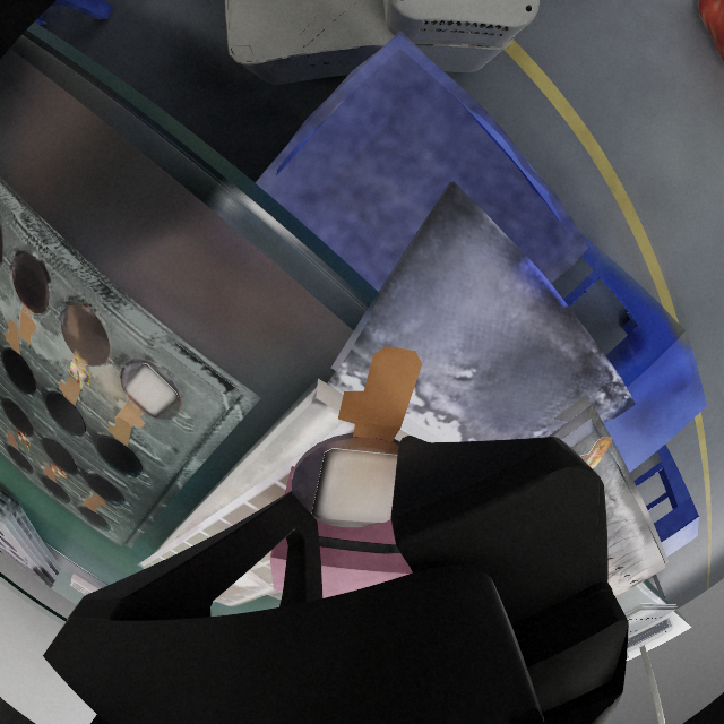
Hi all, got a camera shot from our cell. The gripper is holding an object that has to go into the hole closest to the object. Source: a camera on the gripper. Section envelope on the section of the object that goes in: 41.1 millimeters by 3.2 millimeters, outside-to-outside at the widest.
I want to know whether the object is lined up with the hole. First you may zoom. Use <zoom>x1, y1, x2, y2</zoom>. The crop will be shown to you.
<zoom>200, 300, 520, 620</zoom>
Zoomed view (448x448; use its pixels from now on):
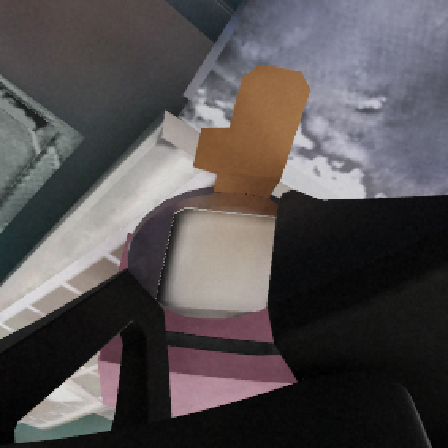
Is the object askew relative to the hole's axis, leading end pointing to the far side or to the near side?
near side
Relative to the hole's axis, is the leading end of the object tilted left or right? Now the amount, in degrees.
1° left
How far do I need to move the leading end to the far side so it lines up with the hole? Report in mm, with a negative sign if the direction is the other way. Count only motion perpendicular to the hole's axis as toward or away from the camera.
6.8
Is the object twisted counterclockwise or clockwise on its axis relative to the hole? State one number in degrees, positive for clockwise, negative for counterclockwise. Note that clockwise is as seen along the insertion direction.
-7
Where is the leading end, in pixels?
(205, 315)
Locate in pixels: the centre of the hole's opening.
(204, 343)
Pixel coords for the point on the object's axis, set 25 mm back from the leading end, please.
(223, 249)
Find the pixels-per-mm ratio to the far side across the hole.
2.8
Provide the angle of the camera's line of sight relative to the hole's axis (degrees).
29
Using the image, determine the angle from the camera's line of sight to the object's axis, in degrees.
37
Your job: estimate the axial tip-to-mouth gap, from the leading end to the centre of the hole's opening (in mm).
26.8
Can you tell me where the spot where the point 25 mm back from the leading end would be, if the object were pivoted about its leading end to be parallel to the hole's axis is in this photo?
(219, 255)
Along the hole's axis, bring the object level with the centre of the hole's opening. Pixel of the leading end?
(194, 360)
